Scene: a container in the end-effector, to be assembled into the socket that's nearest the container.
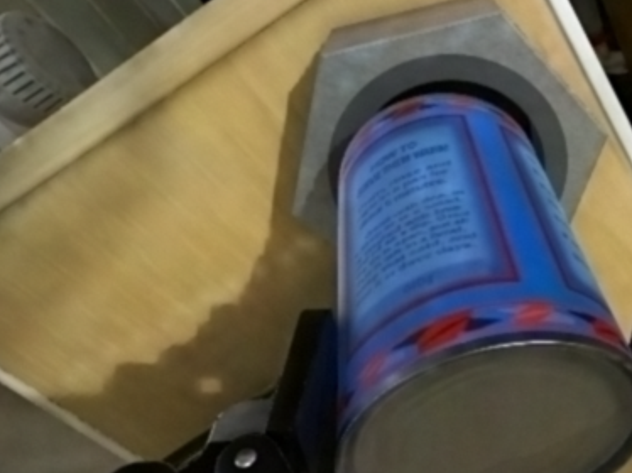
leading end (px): [440, 183]
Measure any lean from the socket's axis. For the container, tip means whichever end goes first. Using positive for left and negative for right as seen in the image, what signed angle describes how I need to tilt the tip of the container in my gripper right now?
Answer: -3°
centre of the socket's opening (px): [451, 174]
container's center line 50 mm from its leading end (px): [460, 271]
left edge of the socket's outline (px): [355, 188]
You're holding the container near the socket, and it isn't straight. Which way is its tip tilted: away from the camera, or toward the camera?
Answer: toward
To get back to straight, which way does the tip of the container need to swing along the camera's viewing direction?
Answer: Away from the camera
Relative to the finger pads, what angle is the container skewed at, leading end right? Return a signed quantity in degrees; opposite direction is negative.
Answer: -11
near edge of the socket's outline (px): [437, 80]
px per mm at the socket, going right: 2.4
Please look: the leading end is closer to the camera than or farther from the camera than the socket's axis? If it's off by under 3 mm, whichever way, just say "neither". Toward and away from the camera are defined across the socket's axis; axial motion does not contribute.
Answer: closer
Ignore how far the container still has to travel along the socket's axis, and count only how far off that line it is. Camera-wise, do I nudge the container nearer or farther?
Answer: farther
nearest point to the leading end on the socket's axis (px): [455, 198]
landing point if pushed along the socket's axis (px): [437, 160]
